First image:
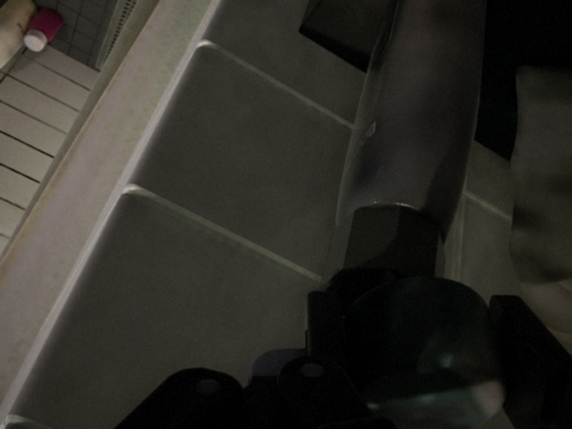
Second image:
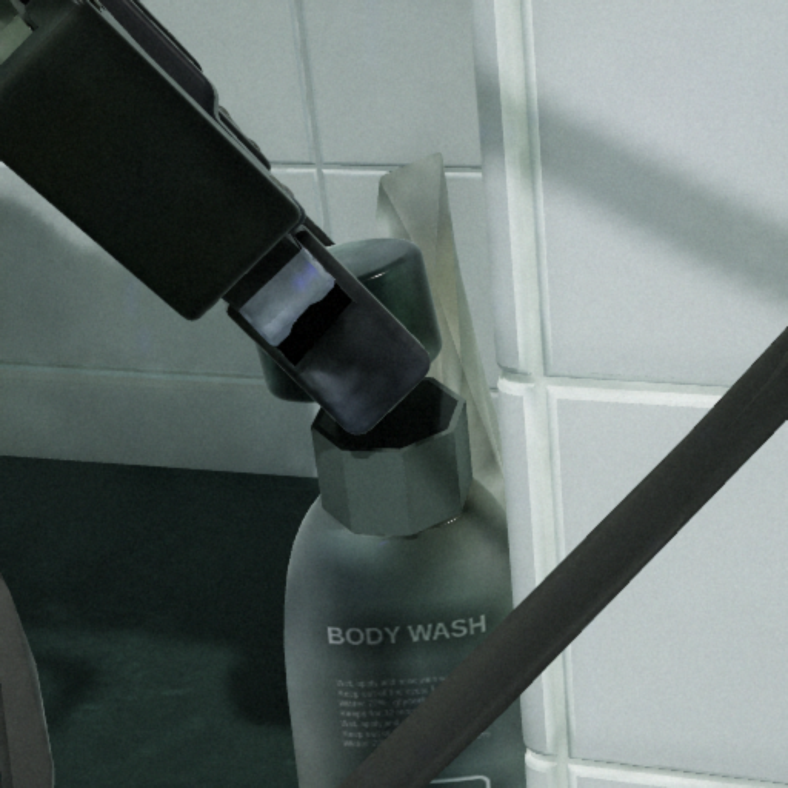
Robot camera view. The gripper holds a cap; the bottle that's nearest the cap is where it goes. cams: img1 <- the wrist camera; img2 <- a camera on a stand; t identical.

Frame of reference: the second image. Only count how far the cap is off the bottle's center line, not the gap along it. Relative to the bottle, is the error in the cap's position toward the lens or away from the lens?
Away from the lens

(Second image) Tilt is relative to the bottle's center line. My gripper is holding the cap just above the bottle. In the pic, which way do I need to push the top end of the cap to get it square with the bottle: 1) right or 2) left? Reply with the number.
1

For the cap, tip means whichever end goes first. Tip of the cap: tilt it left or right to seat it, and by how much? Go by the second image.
Left by 6.6°

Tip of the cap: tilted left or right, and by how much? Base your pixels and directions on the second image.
Right by 6.6°

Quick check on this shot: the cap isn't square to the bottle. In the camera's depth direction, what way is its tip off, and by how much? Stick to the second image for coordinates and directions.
Toward the camera, 11.5°

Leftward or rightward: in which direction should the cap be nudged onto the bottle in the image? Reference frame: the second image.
Rightward

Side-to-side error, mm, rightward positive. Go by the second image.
-5.6 mm
